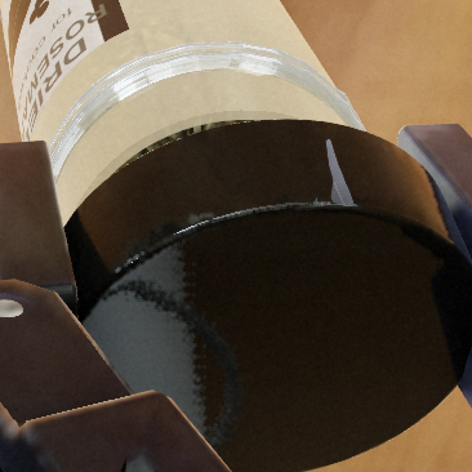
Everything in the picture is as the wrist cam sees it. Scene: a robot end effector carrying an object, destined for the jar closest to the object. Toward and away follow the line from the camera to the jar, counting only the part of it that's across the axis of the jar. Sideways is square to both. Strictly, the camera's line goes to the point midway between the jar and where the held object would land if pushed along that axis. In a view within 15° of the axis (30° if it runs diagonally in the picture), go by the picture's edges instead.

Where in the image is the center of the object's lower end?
x=247, y=267
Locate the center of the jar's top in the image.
x=228, y=260
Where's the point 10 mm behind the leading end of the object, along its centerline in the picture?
x=267, y=338
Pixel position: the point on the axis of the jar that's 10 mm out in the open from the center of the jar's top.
x=247, y=310
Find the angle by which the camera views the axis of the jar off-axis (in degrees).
36°
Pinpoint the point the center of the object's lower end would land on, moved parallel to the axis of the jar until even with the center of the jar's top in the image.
x=233, y=233
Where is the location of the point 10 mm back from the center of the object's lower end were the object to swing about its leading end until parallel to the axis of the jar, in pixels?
x=269, y=321
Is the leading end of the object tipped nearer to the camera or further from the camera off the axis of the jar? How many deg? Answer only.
nearer, 14°
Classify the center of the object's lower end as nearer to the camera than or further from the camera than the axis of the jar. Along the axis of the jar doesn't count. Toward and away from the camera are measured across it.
nearer
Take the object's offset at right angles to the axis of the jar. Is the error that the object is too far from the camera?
No
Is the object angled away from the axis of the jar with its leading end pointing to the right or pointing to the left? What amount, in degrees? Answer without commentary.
right, 5°
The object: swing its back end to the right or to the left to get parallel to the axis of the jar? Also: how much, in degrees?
right, 5°
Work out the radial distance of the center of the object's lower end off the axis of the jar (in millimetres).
4 mm
